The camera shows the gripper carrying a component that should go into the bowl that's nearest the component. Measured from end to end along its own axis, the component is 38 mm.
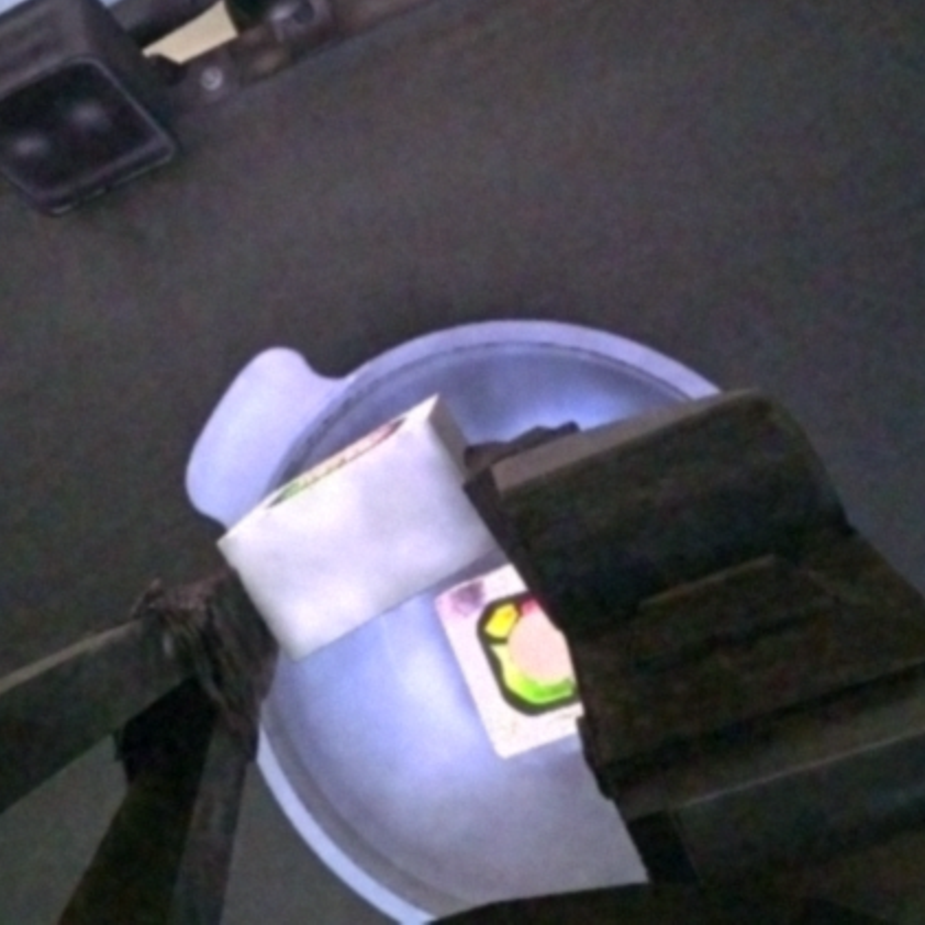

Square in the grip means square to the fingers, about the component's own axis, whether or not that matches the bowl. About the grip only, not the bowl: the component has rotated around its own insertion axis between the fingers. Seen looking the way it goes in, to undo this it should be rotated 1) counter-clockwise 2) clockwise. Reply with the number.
2
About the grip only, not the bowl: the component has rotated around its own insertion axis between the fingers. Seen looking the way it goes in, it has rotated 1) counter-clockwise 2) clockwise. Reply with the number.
1
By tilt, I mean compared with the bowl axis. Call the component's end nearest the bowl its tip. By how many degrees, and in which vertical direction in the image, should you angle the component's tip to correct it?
11° down
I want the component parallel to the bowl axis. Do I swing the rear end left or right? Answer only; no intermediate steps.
Left
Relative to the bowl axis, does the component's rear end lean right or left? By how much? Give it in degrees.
Right, 8°
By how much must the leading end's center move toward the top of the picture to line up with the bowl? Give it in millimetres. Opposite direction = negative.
-26.7
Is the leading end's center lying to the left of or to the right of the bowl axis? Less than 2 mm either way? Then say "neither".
Left
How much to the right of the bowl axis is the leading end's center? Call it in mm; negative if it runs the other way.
-21.6
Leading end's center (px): (384, 492)
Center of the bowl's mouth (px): (511, 632)
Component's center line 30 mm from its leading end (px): (362, 532)
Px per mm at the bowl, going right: 5.3
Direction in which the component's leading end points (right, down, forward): [0.13, -0.10, 0.99]
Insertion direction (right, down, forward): [0.27, 0.09, 0.96]
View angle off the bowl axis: 11°
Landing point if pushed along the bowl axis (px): (400, 491)
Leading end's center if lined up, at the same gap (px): (502, 644)
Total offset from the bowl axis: 34.3 mm
